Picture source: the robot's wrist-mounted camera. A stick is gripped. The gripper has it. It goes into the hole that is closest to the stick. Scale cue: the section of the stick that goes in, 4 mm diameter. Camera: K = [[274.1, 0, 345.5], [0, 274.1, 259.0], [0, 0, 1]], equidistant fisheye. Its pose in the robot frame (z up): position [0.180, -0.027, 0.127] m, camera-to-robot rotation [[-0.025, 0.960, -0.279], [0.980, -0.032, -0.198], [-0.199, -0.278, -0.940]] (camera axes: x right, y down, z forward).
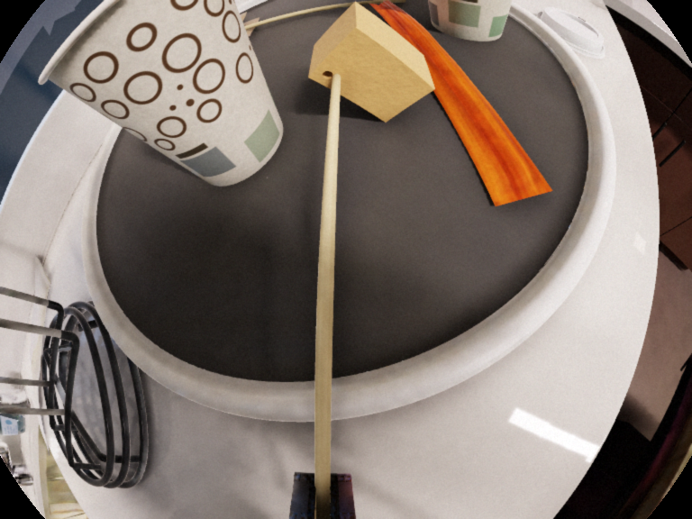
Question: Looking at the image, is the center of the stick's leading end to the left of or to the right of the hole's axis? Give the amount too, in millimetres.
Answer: right, 4.0 mm

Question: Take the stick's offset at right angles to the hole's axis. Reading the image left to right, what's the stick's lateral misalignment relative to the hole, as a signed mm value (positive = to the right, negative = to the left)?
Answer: +4.0 mm

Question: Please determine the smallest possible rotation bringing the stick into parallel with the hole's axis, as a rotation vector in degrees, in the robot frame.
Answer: [0, -2, 1]

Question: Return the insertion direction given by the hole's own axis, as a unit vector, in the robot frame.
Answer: [-1.00, -0.02, 0.00]

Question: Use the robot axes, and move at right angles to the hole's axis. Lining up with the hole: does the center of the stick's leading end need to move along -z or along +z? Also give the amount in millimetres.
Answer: +z, 0.9 mm

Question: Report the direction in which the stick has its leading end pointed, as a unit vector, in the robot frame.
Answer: [-1.00, 0.00, 0.03]

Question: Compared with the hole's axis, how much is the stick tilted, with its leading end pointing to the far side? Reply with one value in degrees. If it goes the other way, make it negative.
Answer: -2

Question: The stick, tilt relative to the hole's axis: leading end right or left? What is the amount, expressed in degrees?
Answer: right, 1 degree

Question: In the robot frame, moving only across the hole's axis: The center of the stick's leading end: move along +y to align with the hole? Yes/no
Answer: no
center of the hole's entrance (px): [327, 75]
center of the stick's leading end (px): [336, 75]
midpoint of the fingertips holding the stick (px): [323, 484]
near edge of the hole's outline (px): [327, 71]
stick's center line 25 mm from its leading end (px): [334, 112]
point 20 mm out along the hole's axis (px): [325, 102]
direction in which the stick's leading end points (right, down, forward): [0.02, -0.97, 0.25]

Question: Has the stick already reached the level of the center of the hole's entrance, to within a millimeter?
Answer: yes
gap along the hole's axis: 0.3 mm
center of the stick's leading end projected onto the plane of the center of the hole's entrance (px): [336, 75]
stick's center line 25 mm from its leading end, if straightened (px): [334, 111]
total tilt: 2 degrees
